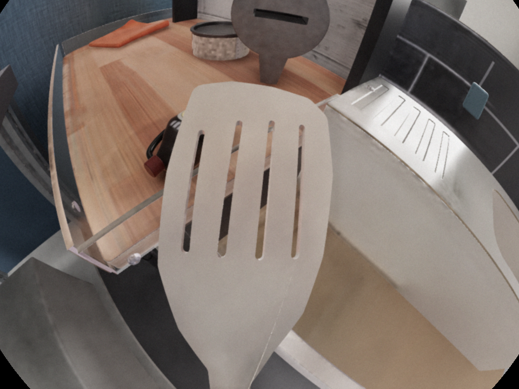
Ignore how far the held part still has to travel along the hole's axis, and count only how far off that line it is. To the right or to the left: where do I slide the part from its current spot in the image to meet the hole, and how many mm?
To the right, 8.7 mm

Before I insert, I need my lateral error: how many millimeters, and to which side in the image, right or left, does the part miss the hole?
8.7 mm, left

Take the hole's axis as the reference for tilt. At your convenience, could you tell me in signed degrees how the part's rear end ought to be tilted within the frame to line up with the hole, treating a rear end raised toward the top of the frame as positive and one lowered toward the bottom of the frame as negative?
+19.4°

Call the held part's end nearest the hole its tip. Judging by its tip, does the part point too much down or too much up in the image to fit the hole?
up

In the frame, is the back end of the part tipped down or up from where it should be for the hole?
down

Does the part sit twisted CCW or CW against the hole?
It sits twisted 3.2° CW.

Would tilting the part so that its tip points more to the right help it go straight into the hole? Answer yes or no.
no

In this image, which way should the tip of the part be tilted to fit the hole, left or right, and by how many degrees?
Left, 2.2 degrees

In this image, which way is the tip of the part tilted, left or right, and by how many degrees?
Right, 2.2 degrees
